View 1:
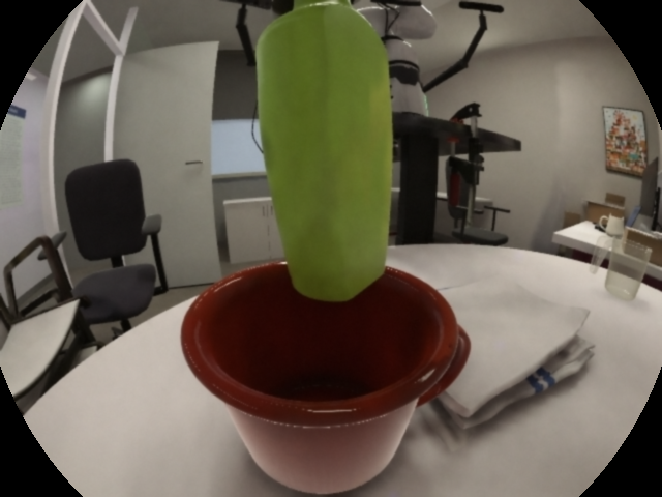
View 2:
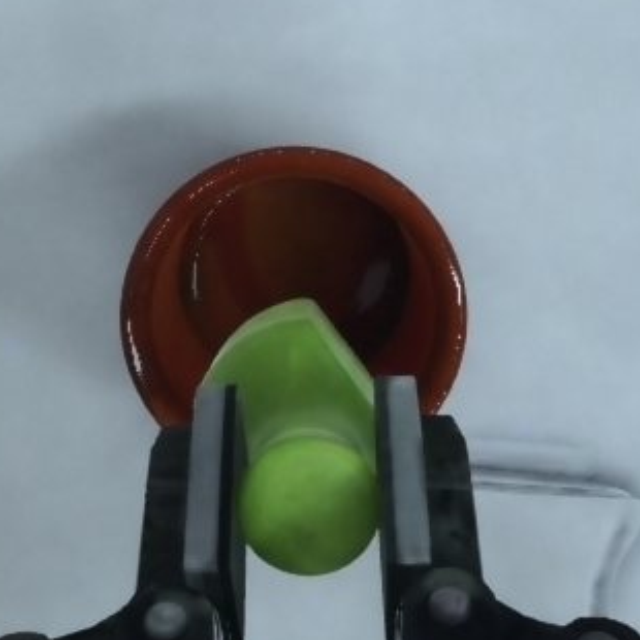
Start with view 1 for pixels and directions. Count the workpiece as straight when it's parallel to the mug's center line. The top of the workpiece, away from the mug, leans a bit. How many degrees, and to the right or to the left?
4° to the left

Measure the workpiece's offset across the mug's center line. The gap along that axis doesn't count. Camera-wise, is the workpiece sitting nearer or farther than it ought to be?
farther

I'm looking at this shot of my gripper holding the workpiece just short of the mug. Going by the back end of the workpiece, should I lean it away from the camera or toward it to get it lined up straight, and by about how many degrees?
Away from the camera, 2°

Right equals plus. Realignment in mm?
-7.4 mm
